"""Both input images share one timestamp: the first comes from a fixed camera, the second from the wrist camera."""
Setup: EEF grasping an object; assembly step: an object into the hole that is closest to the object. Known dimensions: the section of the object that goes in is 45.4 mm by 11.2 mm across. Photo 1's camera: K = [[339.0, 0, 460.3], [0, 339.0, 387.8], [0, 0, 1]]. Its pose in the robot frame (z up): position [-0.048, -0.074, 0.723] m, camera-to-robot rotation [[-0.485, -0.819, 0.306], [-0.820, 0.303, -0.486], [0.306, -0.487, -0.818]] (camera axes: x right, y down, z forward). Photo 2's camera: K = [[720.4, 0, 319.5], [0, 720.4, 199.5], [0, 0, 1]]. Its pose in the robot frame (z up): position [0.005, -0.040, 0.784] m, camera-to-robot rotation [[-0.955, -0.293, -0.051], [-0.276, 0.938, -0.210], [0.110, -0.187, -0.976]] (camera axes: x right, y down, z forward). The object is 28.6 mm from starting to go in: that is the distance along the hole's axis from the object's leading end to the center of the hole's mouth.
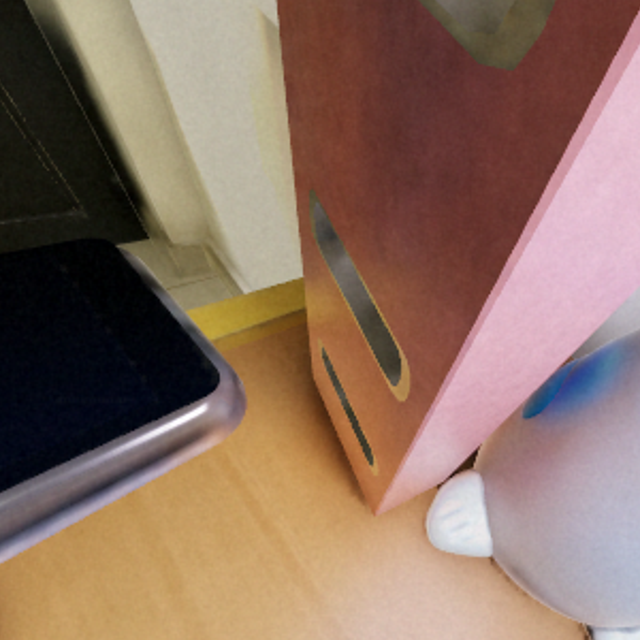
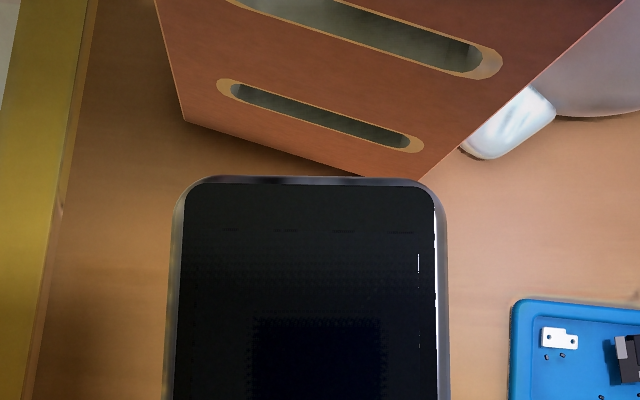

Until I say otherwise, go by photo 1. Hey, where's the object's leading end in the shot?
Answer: [192, 321]

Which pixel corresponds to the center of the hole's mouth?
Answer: [353, 291]

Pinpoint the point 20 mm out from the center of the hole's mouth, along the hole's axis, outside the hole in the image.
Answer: [247, 308]

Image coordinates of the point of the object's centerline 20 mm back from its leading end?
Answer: [34, 375]

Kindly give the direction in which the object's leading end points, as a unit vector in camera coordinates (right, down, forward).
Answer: [0.66, -0.49, 0.57]

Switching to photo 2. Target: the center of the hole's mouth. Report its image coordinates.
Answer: [354, 24]

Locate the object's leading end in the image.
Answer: [310, 177]

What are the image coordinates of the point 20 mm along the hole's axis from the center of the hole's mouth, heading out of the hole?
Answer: [322, 129]

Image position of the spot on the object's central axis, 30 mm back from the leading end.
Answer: [306, 360]

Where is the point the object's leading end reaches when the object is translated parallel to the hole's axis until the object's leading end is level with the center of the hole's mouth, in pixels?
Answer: [355, 26]

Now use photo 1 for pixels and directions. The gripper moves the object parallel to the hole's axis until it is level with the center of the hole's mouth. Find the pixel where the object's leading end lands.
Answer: [353, 293]

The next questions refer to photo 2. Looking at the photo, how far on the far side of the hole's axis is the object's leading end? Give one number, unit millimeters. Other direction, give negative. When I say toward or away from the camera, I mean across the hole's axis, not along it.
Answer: 0.4

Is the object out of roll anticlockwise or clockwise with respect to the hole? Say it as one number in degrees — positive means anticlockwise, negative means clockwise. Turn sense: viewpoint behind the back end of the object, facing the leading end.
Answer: 6.5

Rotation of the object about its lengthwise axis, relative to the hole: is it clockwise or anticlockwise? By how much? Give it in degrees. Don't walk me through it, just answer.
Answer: Anticlockwise, 6.5°

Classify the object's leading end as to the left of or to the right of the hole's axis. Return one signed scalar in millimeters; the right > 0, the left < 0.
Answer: 0.4
